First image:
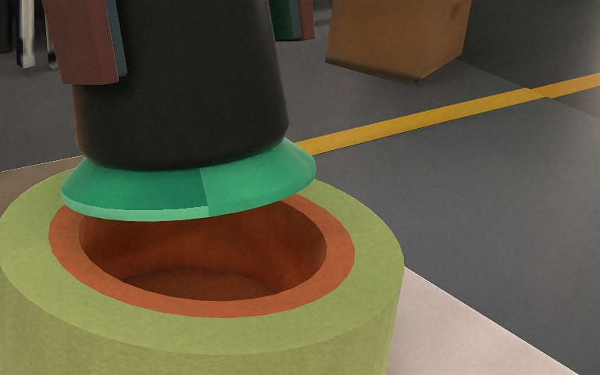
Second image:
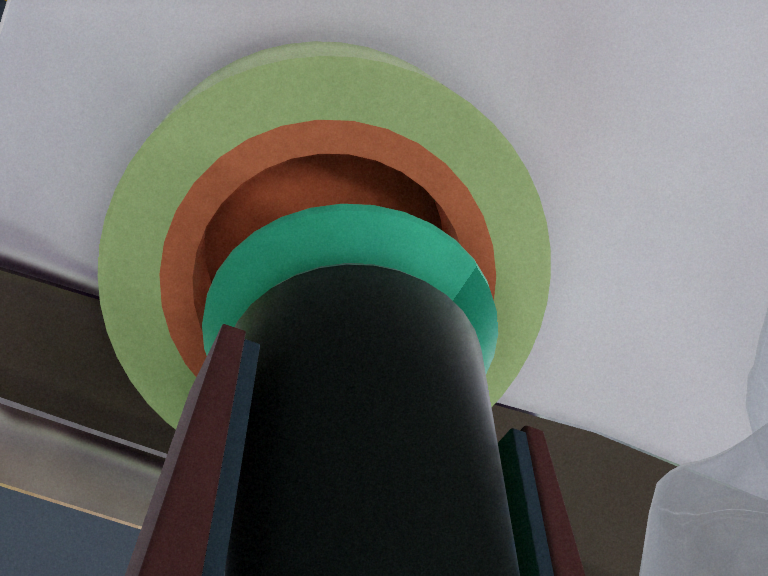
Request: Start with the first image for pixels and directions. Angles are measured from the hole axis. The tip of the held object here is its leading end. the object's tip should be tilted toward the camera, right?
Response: no
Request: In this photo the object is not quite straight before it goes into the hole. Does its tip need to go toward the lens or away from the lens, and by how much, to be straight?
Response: Away from the lens, 10°
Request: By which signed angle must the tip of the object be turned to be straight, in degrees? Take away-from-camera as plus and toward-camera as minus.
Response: +10°
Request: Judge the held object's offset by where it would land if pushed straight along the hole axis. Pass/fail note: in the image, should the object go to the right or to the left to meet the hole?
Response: To the right
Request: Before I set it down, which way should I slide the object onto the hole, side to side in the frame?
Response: Right
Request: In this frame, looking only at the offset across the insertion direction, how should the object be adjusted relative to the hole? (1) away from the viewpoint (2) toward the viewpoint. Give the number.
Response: 1
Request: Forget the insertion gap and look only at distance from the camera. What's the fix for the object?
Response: Move it away from the camera.
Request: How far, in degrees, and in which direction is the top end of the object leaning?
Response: 10° to the left
